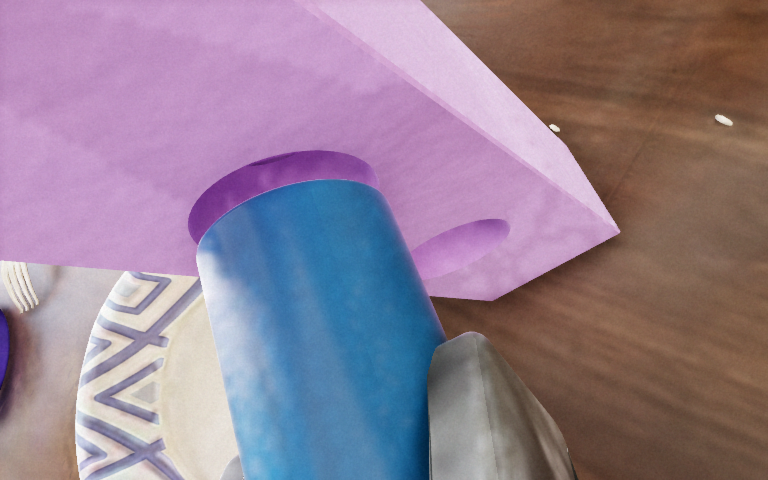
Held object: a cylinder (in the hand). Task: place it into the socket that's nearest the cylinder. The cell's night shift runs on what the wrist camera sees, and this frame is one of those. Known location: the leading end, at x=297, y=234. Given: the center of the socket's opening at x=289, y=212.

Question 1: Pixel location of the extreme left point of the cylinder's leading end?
x=199, y=264

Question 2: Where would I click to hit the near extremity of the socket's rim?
x=272, y=155

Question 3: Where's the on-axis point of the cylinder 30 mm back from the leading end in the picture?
x=362, y=436

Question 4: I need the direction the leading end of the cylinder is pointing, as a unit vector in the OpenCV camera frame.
[-0.35, -0.85, 0.39]

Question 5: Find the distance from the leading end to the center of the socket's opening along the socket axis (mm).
7 mm

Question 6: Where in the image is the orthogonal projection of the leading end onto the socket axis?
x=300, y=247

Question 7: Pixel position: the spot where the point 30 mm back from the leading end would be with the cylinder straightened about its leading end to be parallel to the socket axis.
x=360, y=437

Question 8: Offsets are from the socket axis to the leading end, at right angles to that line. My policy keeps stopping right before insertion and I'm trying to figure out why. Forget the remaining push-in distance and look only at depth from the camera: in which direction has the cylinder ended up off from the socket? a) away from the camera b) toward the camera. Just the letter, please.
b

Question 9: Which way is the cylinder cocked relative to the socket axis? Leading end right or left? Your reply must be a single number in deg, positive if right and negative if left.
-0.7

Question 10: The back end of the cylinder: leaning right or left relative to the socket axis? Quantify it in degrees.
Right, 0.7 deg
